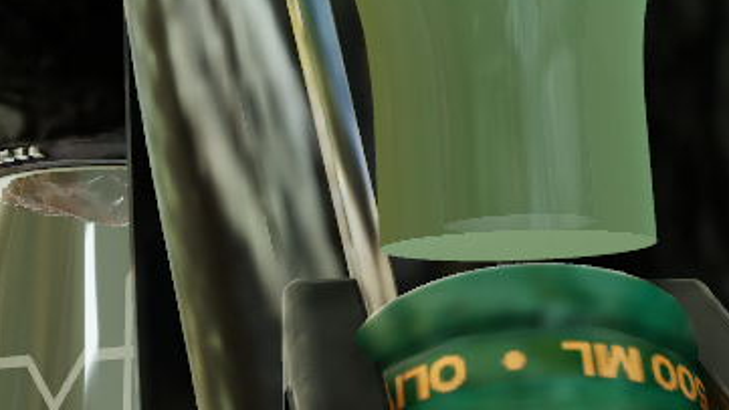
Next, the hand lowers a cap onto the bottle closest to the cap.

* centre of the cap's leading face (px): (516, 337)
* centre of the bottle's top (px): (516, 246)
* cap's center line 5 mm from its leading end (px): (524, 388)
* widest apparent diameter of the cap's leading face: 344 px
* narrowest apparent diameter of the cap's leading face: 149 px
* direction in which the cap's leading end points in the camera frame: [-0.01, -0.79, 0.62]
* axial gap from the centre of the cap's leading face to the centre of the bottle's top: 8 mm
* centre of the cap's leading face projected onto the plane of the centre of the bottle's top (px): (511, 247)

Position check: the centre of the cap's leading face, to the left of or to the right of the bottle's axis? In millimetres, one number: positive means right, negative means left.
0

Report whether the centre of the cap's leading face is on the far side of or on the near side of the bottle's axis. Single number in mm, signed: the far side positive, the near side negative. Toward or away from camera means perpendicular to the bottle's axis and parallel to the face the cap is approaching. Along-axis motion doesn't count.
1

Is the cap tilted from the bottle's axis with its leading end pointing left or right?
left

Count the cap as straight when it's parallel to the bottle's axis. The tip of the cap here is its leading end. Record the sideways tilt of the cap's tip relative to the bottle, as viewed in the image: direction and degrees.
Left, 4°

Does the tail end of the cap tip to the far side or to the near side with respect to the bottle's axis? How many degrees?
near side, 22°
